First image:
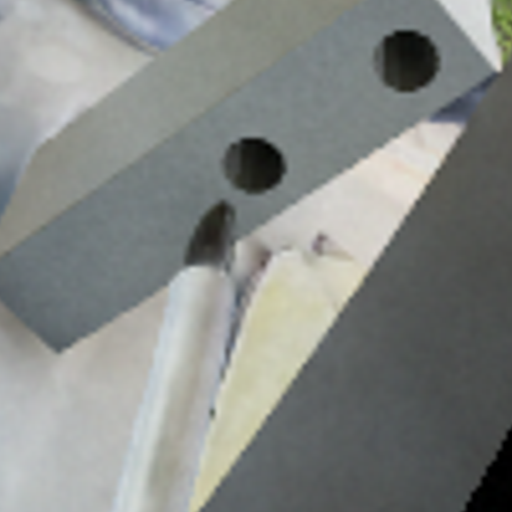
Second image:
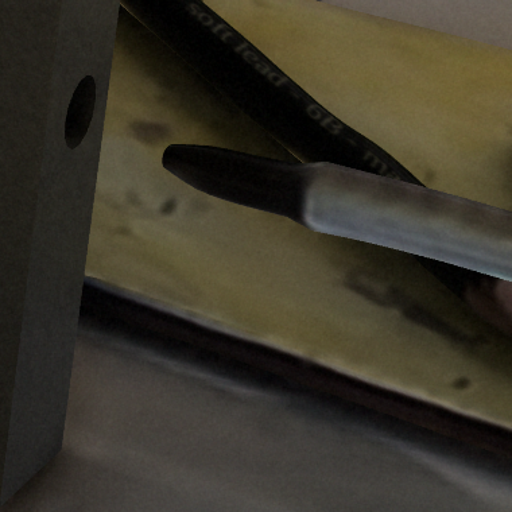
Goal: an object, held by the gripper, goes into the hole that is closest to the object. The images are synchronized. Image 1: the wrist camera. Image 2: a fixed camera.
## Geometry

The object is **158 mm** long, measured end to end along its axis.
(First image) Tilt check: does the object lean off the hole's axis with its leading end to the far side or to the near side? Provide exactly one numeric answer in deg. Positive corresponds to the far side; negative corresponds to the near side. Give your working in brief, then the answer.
If it were straight, the object would be seen about 35° from end-on
It's seen about 34° from end-on
Its tail end leans 35 - 34 = 1° to the near side, so its leading end points to the far side
Answer: 1

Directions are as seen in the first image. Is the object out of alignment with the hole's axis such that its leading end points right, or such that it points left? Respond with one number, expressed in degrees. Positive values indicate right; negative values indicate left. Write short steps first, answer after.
Leading end at (223, 209)
50 mm back along its center line: (169, 415)
If it were straight, that would be at (171, 419)
The difference has a component of 2.9 px left
At about 7.66 px/mm, that's 2.9 / 7.66 = 0.4 mm
Its tail end leans asin(0.4 / 50) = 0° that way
Answer: 0
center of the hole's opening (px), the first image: (253, 165)
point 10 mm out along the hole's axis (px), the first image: (246, 197)
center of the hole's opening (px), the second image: (80, 112)
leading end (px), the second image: (165, 155)
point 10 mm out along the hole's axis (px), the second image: (143, 129)
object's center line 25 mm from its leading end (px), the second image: (327, 200)
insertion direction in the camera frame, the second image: [-0.92, -0.26, 0.29]
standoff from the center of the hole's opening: 14.8 mm
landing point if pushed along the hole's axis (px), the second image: (71, 130)
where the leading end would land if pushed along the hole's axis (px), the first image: (234, 161)
